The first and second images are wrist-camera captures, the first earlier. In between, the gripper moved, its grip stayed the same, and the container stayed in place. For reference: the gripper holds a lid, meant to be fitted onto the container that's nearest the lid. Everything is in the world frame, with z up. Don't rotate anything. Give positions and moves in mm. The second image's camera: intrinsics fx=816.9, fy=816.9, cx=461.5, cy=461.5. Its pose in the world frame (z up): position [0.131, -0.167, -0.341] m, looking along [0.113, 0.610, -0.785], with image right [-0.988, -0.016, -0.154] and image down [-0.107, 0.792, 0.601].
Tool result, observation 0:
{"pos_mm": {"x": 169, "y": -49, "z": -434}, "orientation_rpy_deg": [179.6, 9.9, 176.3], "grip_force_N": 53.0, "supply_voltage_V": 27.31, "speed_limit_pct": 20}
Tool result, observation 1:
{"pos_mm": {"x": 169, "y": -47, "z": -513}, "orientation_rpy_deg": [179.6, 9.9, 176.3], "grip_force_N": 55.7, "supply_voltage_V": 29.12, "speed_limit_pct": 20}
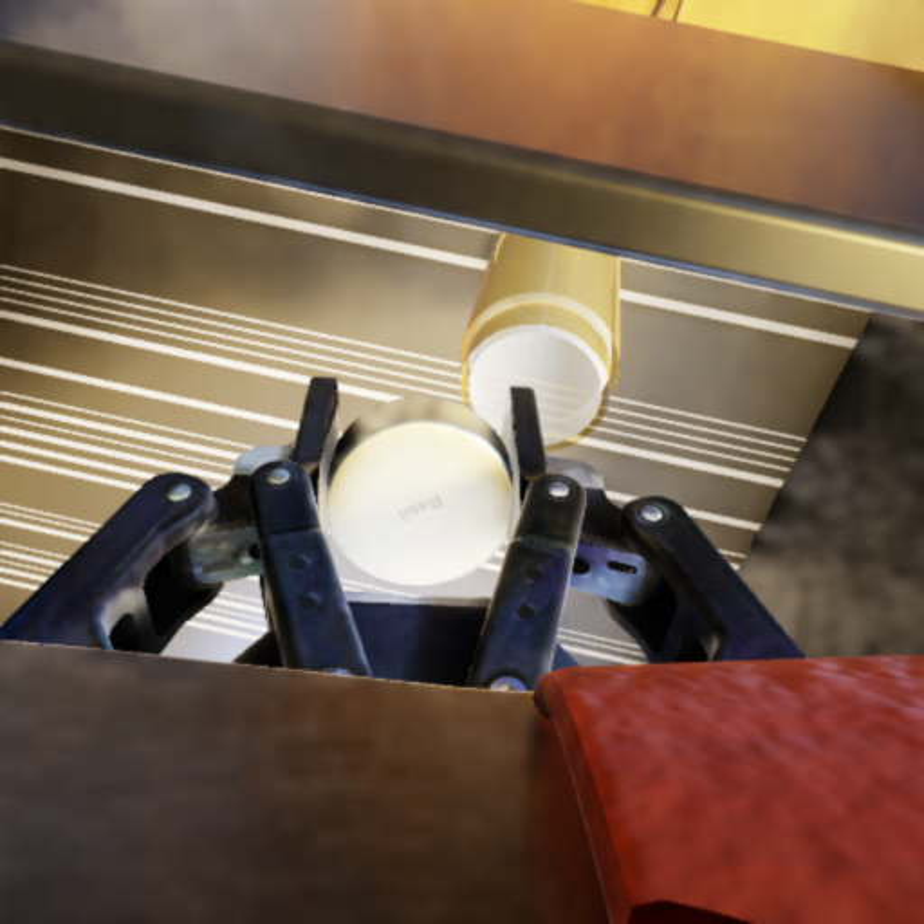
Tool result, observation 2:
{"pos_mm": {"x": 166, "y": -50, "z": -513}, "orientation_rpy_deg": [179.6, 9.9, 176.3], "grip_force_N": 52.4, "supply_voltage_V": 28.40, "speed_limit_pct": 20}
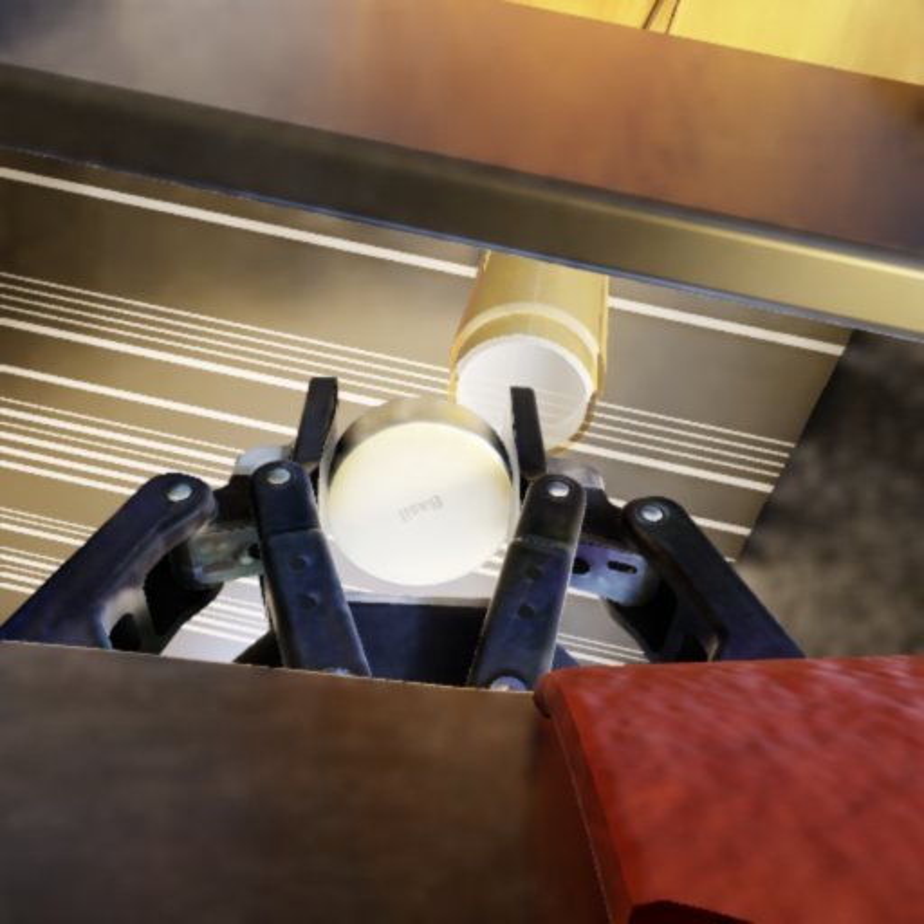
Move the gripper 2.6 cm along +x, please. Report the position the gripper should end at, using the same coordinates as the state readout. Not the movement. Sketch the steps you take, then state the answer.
Now at {"x": 166, "y": -50, "z": -513}
Move by {"x": 26, "y": 0, "z": 0}
x: 166 + 26 = 192
y: -50 + 0 = -50
z: -513 + 0 = -513
=> {"x": 192, "y": -50, "z": -513}
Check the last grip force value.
52.4 N
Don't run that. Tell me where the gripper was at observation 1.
{"x": 169, "y": -47, "z": -513}
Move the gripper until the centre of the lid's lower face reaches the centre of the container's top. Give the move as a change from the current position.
{"x": -21, "y": -6, "z": -42}
